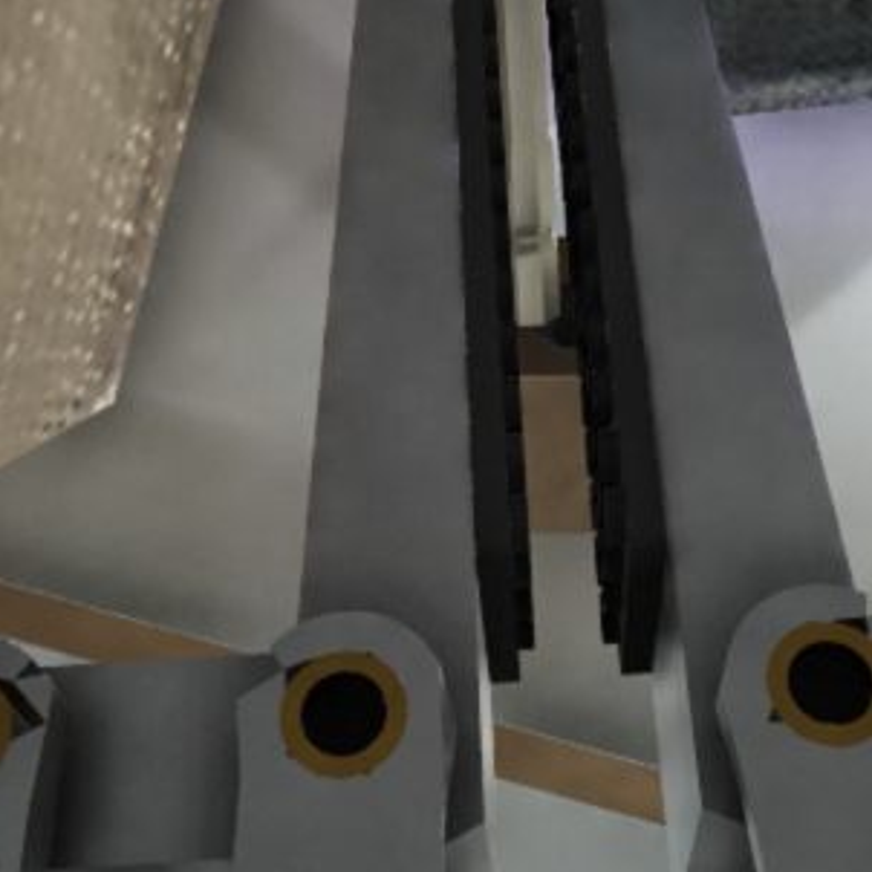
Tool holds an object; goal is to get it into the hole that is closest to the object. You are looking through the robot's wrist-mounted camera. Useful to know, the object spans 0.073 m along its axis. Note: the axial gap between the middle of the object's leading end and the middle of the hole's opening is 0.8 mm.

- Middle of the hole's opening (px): [577, 314]
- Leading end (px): [531, 309]
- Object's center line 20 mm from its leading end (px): [522, 138]
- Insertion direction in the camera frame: [-0.03, 0.71, 0.70]
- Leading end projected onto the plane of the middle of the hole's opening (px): [530, 315]
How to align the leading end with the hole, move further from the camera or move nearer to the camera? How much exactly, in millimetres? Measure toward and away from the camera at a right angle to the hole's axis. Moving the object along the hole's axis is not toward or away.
0.6 mm further
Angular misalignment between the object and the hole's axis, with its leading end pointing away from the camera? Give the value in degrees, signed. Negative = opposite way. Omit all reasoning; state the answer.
-14
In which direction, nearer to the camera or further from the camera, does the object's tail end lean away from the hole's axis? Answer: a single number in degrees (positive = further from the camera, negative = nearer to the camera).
14
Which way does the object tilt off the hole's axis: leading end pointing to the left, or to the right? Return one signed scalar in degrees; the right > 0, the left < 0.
6
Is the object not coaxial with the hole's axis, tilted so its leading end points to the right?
Yes
